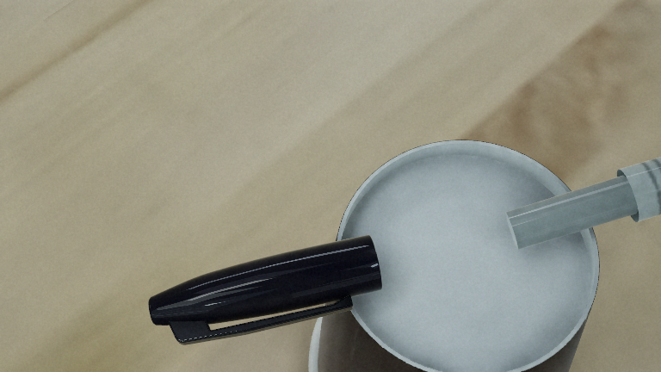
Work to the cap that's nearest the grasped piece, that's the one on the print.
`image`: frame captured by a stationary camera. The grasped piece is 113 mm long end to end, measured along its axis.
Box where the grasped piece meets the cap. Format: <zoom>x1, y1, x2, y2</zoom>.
<zoom>320, 32, 660, 372</zoom>
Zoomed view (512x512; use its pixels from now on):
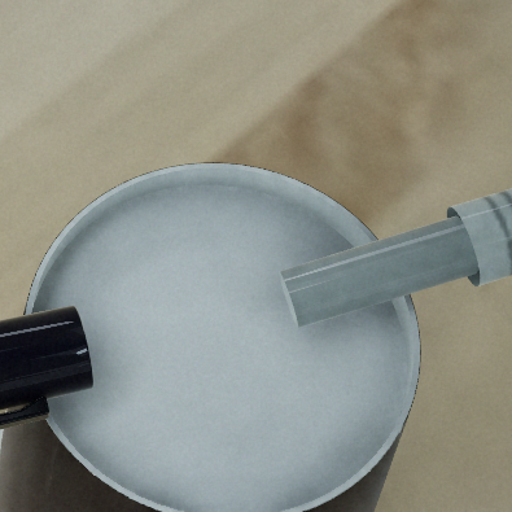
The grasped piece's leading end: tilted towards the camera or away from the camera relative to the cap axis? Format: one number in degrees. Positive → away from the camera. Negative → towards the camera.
11
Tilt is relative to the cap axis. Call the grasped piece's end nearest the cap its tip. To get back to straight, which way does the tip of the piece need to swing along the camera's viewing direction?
Toward the camera
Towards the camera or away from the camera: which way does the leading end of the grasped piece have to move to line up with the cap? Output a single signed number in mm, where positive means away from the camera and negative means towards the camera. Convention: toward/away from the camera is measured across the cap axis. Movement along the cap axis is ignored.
1.5
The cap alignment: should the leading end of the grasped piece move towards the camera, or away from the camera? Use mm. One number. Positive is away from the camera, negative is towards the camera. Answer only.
1.5
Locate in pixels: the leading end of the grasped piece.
(288, 299)
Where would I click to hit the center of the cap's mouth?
(83, 346)
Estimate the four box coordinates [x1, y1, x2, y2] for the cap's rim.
[75, 312, 92, 380]
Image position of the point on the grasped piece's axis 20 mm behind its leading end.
(419, 259)
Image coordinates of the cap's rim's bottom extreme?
(91, 380)
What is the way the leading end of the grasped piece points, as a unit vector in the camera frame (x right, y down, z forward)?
[-0.95, 0.31, 0.11]
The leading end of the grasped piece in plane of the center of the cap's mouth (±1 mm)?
no
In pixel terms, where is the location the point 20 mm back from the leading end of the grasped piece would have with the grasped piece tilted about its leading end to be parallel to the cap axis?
(416, 271)
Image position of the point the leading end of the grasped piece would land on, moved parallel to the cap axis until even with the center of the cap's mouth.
(84, 344)
